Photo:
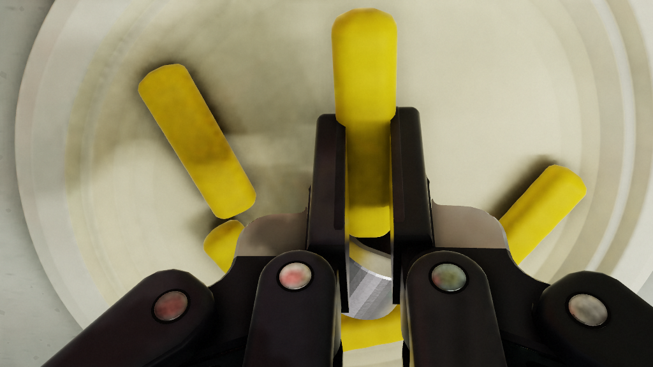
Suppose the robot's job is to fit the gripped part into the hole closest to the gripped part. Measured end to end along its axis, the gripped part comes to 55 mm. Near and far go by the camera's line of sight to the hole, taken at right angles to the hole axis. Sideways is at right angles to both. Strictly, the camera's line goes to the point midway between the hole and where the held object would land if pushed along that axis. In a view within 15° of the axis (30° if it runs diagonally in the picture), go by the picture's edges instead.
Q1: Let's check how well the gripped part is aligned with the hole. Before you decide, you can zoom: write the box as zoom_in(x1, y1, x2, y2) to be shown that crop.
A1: zoom_in(290, 20, 610, 340)
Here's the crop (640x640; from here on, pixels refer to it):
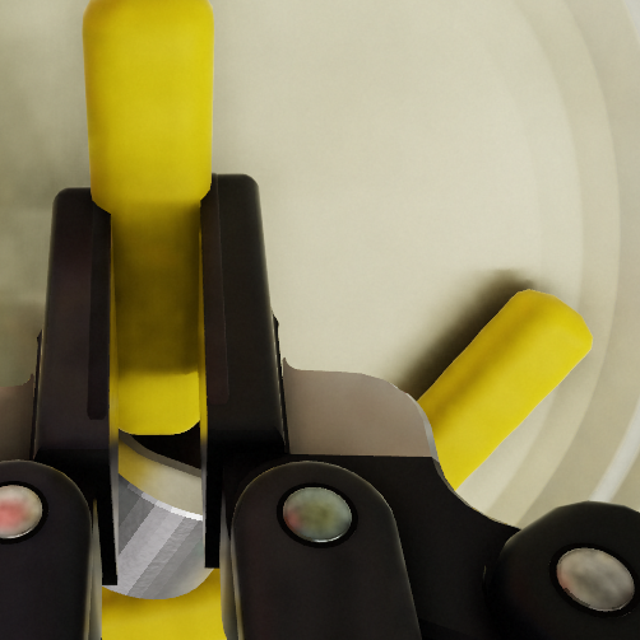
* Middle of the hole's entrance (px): [176, 425]
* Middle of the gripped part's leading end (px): [154, 420]
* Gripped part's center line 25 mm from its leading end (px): [151, 252]
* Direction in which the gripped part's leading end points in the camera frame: [0.06, 0.80, 0.60]
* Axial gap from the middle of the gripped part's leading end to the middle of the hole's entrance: 1.7 mm
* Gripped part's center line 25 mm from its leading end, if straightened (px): [256, 269]
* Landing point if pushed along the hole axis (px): [148, 430]
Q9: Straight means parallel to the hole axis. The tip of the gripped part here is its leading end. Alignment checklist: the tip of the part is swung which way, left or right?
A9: right
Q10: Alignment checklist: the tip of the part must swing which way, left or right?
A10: left
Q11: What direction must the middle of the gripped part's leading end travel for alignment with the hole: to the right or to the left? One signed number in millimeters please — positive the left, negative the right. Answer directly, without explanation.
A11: -2.5
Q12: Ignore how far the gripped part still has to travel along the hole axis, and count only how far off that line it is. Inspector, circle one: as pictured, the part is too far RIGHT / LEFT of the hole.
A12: Left
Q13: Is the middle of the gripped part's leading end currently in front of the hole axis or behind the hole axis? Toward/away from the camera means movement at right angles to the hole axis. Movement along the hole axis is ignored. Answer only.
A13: In front
